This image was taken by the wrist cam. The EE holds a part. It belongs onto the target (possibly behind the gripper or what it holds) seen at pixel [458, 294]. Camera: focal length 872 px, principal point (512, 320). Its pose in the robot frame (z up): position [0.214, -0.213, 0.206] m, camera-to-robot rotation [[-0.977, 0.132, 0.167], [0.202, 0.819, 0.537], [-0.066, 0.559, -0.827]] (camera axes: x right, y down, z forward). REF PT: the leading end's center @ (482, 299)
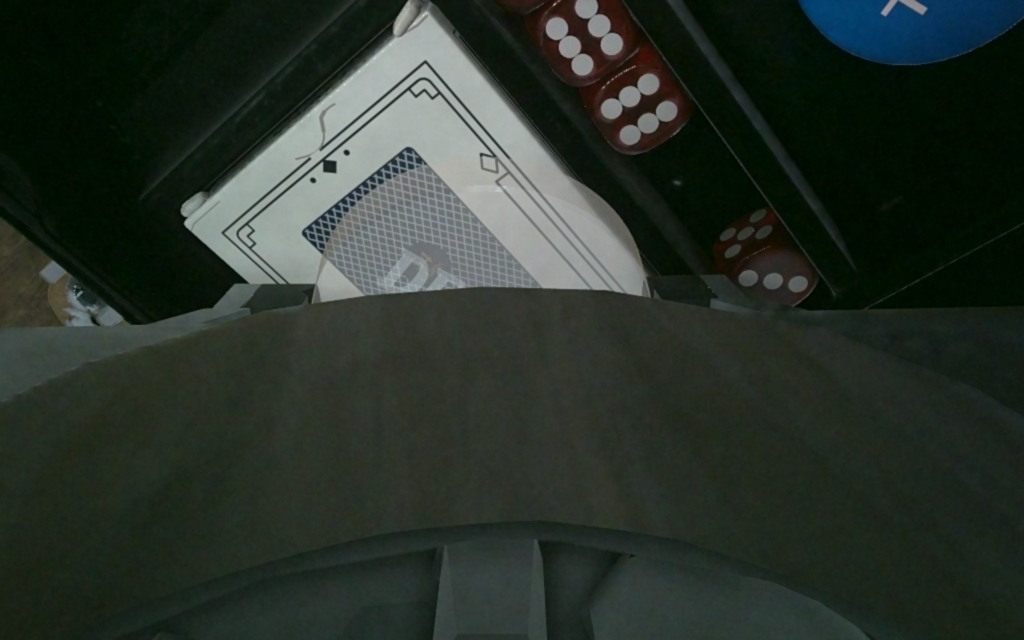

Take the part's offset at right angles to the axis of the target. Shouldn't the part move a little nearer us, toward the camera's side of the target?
No
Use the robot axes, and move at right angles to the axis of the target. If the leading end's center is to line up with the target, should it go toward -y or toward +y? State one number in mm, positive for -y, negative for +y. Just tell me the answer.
-2
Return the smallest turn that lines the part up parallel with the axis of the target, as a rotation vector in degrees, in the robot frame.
[7, 5, 0]
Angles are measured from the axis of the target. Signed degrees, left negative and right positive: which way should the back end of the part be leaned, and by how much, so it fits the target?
-7°
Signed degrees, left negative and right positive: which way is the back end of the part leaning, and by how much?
+7°
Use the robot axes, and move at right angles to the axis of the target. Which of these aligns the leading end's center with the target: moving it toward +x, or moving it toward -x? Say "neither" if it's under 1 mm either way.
+x
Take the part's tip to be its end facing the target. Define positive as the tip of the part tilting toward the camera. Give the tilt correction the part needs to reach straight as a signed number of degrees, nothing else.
-4
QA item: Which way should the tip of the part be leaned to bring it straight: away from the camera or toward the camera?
The tip should be leaned 4° away from the camera.
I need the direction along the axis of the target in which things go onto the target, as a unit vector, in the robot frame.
[0.00, 0.00, -1.00]
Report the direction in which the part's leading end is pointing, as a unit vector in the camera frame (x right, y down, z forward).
[-0.04, -0.64, 0.77]
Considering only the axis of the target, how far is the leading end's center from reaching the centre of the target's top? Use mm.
6 mm
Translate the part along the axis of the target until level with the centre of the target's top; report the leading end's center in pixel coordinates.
(484, 282)
